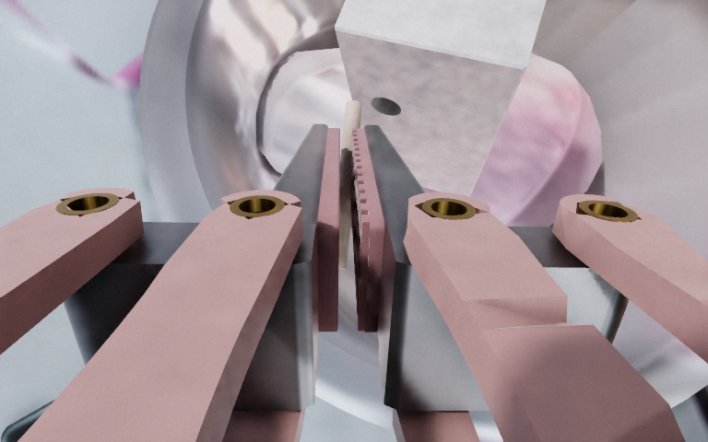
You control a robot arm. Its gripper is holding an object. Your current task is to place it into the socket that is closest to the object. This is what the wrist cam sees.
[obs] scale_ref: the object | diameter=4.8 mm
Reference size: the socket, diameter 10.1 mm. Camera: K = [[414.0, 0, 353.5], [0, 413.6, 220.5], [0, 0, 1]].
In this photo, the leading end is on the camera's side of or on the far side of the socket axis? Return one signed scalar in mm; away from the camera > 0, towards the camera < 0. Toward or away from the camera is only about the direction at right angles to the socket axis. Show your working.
Leading end at [353, 104], socket at [385, 106]
Gap along the axis ≈ 7.5 mm
Pushed straight in, it lands at [362, 82]
Its miss has a component of 13.9 px towards the camera
Scale that way ≈ 1.64 px/mm
Offset = 13.9 / 1.64 = 8.5 mm
Answer: -8.5
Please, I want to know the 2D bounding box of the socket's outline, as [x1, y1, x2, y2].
[370, 97, 401, 115]
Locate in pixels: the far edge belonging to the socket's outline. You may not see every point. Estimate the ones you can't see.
[382, 113]
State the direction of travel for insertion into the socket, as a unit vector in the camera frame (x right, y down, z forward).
[0.33, -0.92, 0.21]
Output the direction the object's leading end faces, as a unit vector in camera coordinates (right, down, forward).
[0.09, -0.98, 0.20]
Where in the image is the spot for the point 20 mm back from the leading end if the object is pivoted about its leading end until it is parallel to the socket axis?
[330, 165]
